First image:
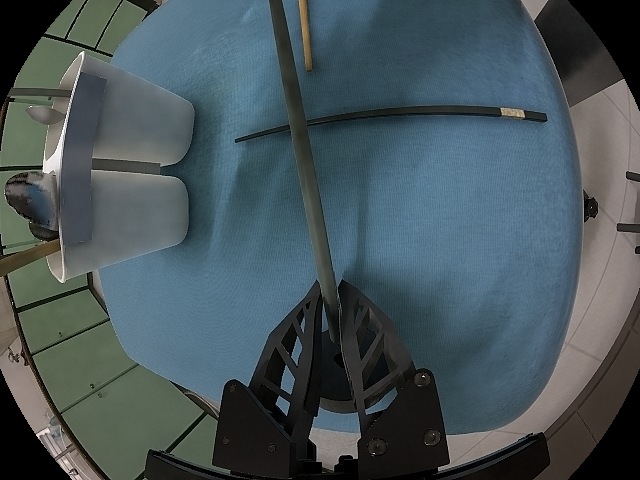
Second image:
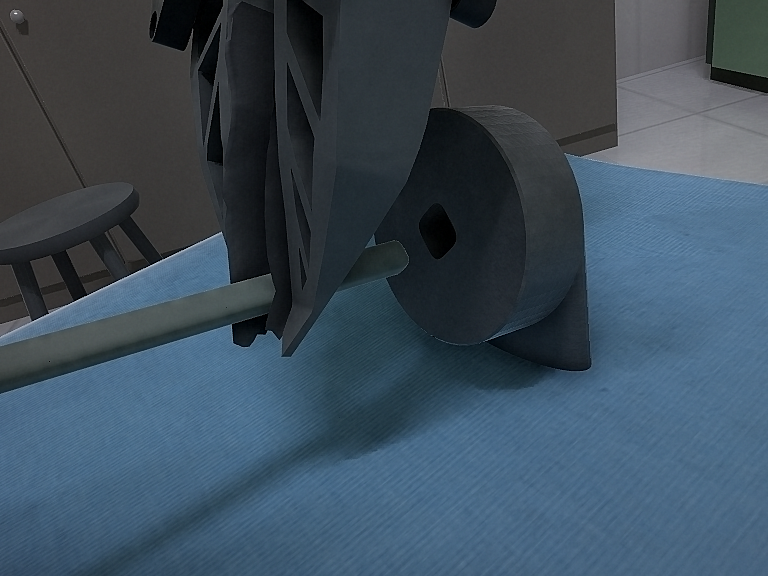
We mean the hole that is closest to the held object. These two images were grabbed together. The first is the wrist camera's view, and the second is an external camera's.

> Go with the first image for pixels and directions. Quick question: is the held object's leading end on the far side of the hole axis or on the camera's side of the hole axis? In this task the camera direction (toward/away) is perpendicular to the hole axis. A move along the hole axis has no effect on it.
far side
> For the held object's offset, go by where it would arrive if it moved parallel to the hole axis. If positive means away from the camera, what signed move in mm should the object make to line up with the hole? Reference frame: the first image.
-3.8 mm
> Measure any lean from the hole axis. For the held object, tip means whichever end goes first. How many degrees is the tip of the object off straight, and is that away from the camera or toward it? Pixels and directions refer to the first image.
3°, toward the camera
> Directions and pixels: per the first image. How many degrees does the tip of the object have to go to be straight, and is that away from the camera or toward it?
3°, away from the camera
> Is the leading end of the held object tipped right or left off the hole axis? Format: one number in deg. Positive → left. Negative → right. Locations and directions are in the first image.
-1
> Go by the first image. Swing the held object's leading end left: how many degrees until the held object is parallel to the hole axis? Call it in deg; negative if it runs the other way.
1
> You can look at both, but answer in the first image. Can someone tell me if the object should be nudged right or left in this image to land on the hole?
It should be nudged right.
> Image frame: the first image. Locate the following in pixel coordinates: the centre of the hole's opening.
[345, 358]
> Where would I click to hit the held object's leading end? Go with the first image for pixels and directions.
[338, 340]
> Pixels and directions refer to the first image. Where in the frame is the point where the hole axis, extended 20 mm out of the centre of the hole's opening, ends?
[341, 336]
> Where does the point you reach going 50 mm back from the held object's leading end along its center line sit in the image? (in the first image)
[323, 263]
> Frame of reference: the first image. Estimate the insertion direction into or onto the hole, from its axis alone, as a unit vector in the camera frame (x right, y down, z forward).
[0.15, 0.91, 0.40]
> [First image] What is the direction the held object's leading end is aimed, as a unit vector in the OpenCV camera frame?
[0.17, 0.92, 0.35]
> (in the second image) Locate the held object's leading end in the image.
[400, 256]
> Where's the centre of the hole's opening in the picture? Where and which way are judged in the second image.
[436, 231]
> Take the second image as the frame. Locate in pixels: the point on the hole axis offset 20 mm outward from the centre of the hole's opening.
[369, 244]
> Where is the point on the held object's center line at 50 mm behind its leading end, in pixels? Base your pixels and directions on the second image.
[185, 317]
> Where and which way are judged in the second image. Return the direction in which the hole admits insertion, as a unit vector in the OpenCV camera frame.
[0.82, -0.20, 0.54]
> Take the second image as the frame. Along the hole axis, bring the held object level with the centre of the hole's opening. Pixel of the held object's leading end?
[445, 246]
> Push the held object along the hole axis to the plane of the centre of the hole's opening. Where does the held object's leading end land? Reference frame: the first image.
[340, 354]
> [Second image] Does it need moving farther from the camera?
Yes.
